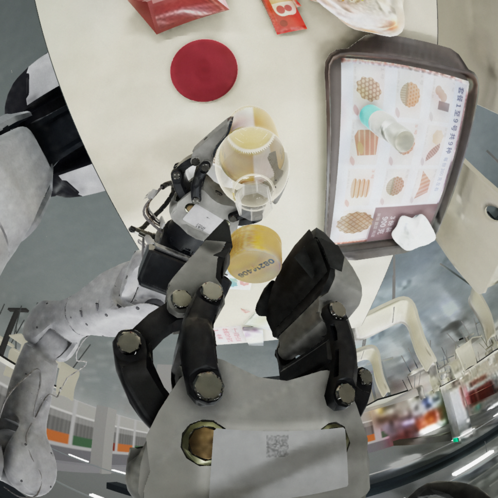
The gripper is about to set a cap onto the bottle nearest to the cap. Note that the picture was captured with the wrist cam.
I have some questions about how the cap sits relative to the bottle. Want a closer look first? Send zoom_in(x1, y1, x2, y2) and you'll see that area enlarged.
zoom_in(200, 190, 310, 300)
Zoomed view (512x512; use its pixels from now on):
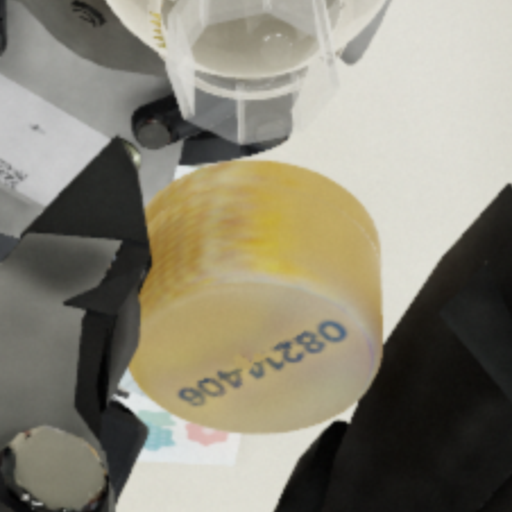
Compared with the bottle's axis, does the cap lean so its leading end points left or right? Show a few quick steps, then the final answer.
Leading end at [256, 250]
10 mm back along its center line: [253, 314]
If it were straight, that would be at [259, 313]
The difference has a component of 6.2 px left
At about 8.96 px/mm, that's 6.2 / 8.96 = 0.7 mm
Its back end leans asin(0.7 / 10) = 4° that way, so its leading end points right
Answer: Right
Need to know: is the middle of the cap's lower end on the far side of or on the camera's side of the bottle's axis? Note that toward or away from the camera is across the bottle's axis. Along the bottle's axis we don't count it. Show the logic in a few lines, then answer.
Leading end at [256, 250], bottle at [253, 78]
Gap along the axis ≈ 30.5 mm
Pushed straight on, it lands at [248, 94]
Its miss has a component of 15.9 px away from the camera
Scale that way ≈ 5.87 px/mm
Offset = 15.9 / 5.87 = 2.7 mm
Answer: Far side
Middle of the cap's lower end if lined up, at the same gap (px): [262, 233]
